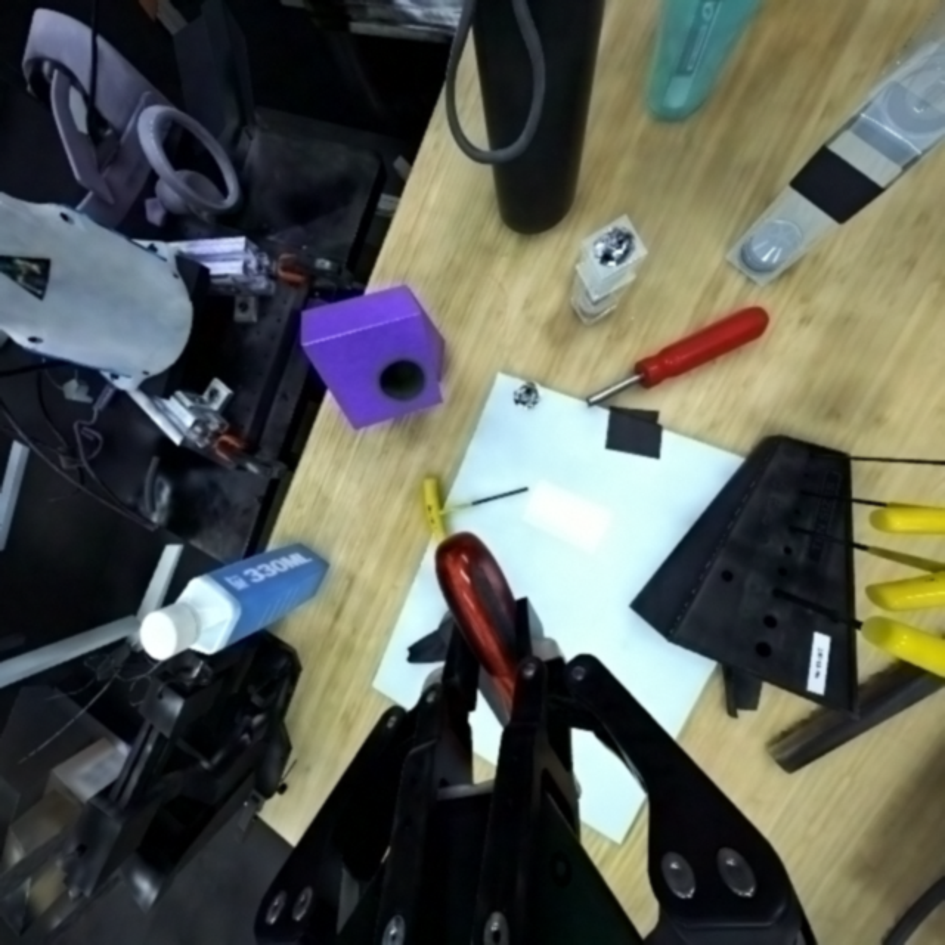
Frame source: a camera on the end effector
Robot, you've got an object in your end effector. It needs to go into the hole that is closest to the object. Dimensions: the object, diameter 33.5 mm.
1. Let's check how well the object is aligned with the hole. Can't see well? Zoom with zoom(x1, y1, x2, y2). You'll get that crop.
zoom(160, 300, 660, 800)
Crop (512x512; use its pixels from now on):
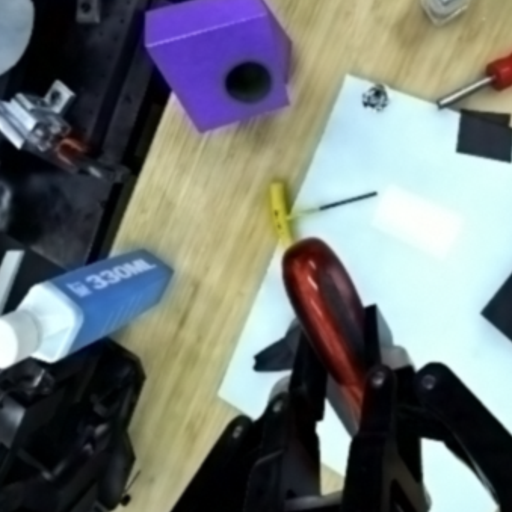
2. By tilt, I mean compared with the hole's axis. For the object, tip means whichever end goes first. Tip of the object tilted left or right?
Left
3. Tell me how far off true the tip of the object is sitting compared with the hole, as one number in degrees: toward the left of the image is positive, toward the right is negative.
6°
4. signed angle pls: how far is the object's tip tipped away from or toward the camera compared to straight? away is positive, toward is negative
-39°
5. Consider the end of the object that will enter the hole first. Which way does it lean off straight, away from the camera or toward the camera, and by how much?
Toward the camera, 39°
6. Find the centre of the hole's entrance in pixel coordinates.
(249, 83)
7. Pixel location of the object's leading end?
(298, 242)
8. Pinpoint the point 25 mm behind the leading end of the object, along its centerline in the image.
(319, 285)
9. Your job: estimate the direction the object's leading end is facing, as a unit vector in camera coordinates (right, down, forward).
[-0.42, -0.91, -0.08]
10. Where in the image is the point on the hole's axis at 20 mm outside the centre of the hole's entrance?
(254, 98)
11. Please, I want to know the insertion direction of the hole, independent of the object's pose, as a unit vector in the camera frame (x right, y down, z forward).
[-0.34, -0.75, 0.57]
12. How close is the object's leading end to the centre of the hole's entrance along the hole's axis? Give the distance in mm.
142.2 mm
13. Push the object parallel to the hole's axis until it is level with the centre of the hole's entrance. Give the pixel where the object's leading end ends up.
(245, 84)
